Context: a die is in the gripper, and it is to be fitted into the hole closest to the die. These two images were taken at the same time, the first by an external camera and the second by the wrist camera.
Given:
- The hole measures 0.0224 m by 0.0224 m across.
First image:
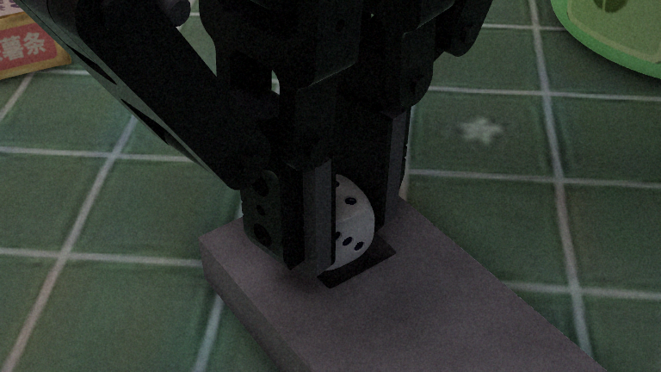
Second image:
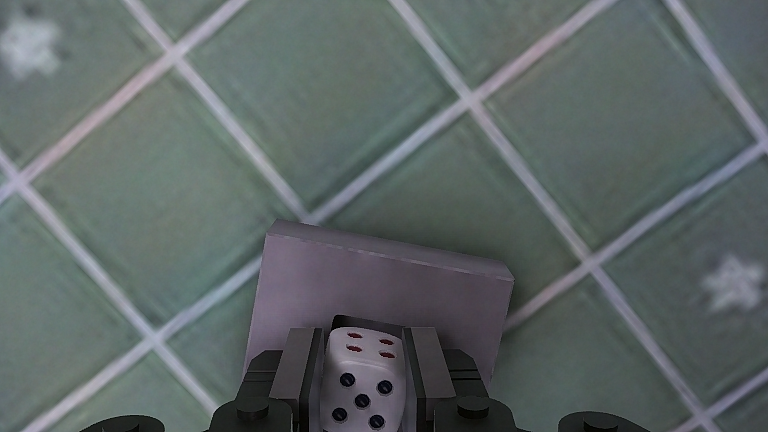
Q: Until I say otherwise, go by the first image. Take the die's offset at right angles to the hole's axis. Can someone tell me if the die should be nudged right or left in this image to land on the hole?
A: It should be nudged right.
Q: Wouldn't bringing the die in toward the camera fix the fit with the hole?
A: No
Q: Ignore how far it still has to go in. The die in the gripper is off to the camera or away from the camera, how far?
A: To the camera, 0.7 mm.
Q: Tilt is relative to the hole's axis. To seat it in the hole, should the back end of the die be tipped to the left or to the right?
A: left
